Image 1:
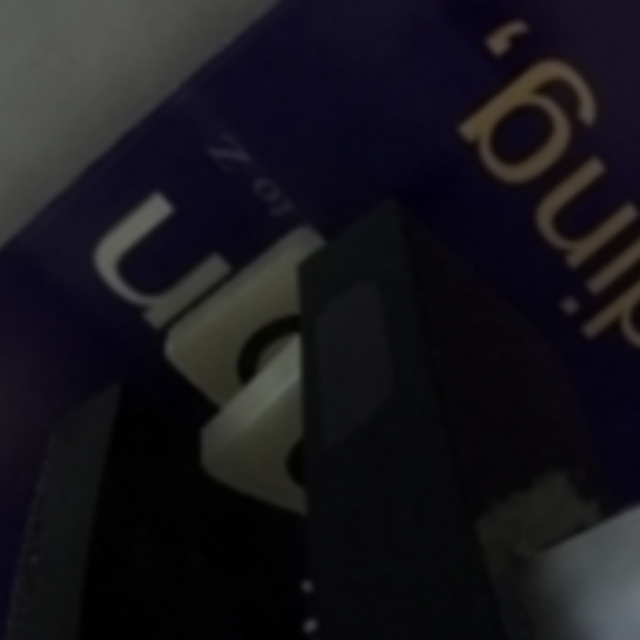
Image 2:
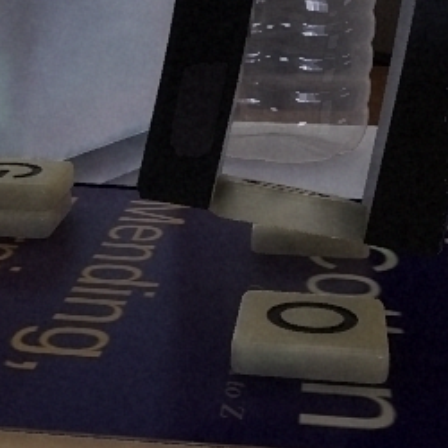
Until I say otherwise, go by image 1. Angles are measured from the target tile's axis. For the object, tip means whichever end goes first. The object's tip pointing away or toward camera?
toward

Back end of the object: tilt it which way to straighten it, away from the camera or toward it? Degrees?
Toward the camera, 15°

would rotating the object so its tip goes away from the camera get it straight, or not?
yes

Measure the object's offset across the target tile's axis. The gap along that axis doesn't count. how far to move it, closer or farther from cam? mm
farther, 2 mm

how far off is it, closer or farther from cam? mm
closer, 2 mm

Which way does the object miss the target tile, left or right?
right

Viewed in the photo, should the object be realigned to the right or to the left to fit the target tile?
Left

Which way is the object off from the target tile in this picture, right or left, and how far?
Right, 5 mm

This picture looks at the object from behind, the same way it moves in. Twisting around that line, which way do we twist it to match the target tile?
Clockwise.
